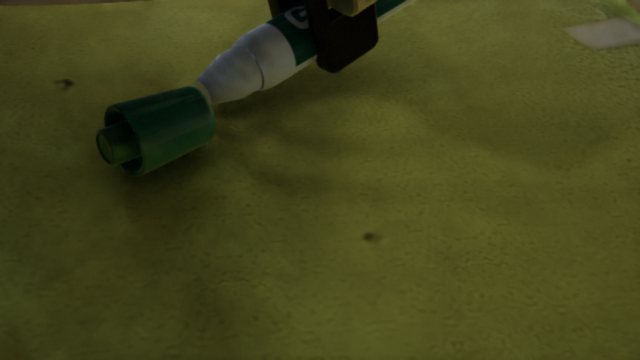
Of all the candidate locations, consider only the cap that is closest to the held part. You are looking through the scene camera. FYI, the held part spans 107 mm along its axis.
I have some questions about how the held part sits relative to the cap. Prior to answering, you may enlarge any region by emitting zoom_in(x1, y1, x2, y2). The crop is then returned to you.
zoom_in(90, 0, 340, 250)
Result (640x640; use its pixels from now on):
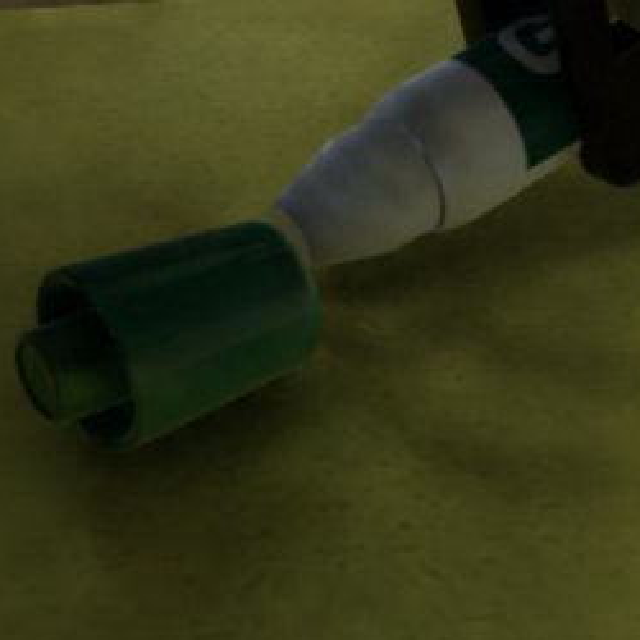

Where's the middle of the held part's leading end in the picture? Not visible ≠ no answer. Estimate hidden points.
(289, 238)

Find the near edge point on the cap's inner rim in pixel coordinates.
(311, 281)

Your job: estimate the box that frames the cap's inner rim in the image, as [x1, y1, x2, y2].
[238, 225, 319, 356]

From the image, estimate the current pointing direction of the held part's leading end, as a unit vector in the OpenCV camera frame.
[-0.74, 0.52, -0.43]

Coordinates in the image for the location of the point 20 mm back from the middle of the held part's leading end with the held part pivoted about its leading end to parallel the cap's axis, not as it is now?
(427, 190)

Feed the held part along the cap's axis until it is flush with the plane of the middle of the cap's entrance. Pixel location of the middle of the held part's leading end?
(223, 260)

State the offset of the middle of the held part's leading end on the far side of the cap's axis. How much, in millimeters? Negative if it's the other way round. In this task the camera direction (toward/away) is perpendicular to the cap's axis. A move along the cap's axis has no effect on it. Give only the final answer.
9.0

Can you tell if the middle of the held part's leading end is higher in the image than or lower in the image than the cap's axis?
Higher

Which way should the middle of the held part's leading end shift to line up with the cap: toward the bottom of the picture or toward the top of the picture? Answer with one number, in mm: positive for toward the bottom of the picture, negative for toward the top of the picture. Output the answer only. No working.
5.1

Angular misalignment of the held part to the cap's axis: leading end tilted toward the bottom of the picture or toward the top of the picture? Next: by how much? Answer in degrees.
10° down

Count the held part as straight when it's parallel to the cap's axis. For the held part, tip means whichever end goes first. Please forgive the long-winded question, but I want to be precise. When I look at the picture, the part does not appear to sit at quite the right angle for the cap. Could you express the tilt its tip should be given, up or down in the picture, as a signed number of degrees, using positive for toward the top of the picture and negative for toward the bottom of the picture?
+10°

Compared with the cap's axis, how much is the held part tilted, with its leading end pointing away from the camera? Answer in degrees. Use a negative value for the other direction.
8

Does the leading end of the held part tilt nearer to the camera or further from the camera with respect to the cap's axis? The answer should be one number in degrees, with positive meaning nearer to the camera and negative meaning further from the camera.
-8
